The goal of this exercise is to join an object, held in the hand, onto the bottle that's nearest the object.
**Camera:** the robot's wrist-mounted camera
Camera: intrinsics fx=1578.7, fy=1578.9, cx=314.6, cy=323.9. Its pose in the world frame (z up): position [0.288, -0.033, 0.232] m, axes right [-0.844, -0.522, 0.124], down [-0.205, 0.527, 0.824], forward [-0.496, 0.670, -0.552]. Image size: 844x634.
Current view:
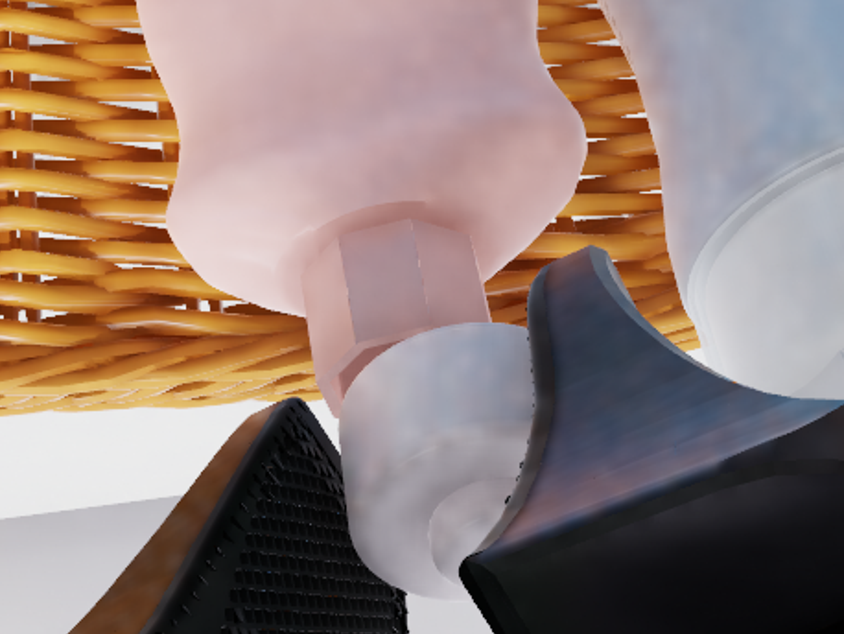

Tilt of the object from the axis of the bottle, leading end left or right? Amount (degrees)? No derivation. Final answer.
right, 1°
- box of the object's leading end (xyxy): [336, 315, 593, 493]

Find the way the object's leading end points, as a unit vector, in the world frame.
[-0.16, 0.16, -0.97]
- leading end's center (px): [465, 409]
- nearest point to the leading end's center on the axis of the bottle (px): [423, 448]

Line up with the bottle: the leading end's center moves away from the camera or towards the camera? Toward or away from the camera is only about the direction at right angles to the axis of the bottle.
away
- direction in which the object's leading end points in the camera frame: [-0.07, -0.69, 0.72]

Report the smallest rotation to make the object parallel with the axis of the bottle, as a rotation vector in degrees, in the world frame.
[-9, -9, 0]
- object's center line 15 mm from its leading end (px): [488, 528]
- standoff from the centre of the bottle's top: 8.3 mm
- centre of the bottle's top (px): [410, 379]

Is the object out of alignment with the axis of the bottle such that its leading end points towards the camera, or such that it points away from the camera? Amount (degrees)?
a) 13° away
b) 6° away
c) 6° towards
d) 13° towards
a

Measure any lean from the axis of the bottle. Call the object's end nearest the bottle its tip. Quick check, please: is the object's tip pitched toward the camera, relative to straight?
No

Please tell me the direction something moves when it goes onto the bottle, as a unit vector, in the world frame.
[0.00, 0.00, -1.00]
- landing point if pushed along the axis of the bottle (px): [450, 339]
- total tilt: 13°
